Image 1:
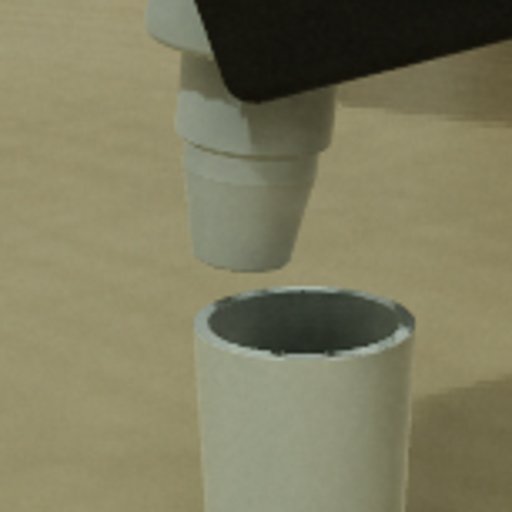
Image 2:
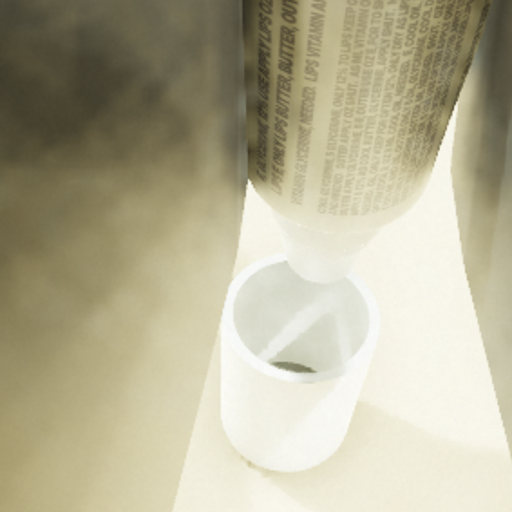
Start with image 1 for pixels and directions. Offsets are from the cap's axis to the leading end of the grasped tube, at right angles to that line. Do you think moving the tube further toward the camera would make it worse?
No
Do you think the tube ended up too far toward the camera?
No
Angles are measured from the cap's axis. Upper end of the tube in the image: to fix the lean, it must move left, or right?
left
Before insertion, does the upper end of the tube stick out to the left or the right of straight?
right
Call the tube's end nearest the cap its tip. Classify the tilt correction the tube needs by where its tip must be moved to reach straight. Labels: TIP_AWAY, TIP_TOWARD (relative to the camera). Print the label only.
TIP_TOWARD
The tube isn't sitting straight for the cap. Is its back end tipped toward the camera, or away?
Toward
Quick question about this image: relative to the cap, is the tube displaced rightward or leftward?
It's displaced leftward.
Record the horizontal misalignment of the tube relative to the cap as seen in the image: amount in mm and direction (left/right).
4.3 mm left
